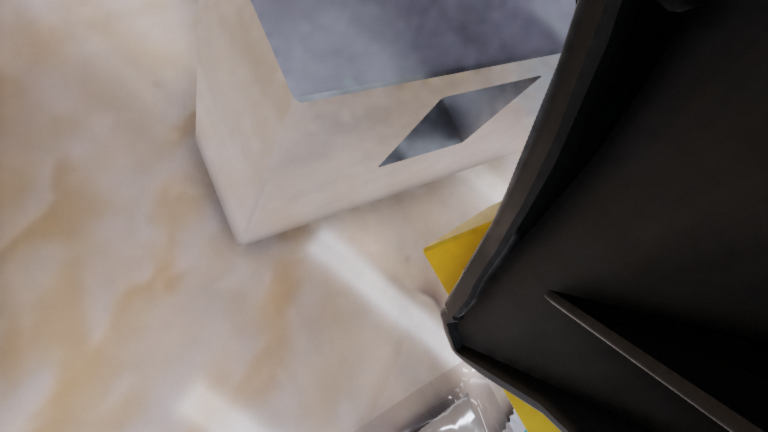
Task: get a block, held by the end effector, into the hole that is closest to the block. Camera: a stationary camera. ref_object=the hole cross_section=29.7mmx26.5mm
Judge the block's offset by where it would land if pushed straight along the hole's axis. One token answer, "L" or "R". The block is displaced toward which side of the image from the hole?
L

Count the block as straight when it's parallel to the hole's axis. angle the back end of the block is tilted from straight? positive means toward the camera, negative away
-7°

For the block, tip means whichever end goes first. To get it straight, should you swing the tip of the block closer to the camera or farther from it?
farther

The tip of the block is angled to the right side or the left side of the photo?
It is angled to the left side.

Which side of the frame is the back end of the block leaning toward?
Right

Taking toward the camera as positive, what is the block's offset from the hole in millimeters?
-2 mm

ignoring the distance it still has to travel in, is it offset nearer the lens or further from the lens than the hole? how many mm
further from the lens, 2 mm

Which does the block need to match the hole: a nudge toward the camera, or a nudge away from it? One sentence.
It needs a nudge toward the camera.
